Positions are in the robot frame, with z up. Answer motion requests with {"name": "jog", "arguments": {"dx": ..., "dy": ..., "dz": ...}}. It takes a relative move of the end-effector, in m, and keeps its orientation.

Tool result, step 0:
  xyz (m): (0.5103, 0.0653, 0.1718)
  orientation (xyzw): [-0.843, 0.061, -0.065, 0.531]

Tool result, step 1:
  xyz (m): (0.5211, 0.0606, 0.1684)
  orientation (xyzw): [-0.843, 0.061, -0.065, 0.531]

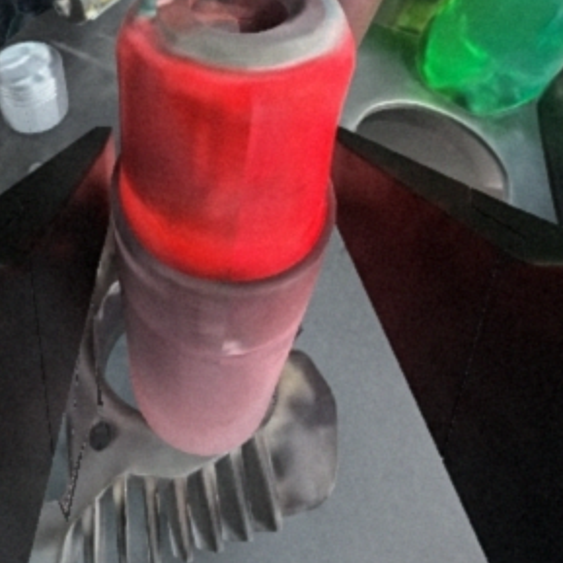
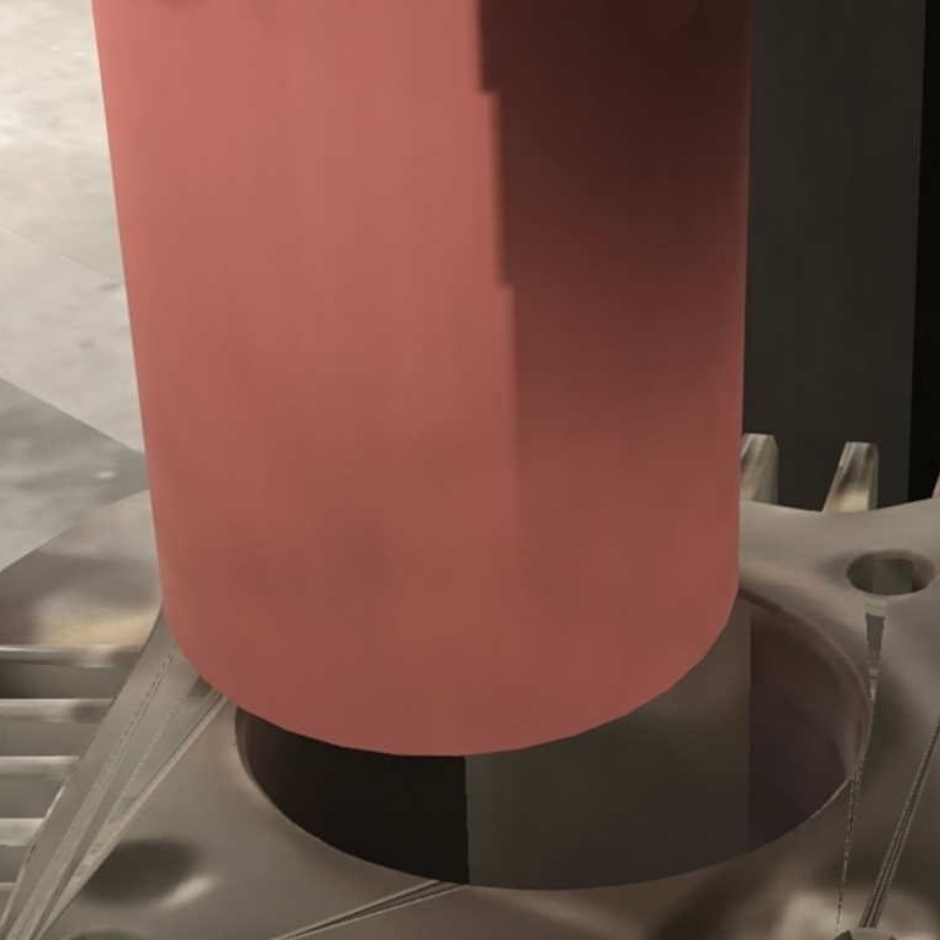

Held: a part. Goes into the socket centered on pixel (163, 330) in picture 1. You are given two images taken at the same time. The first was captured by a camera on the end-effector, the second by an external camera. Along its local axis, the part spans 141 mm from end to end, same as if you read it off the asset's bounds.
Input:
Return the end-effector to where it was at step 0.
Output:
{"name": "jog", "arguments": {"dx": -0.0108, "dy": 0.0047, "dz": 0.0034}}
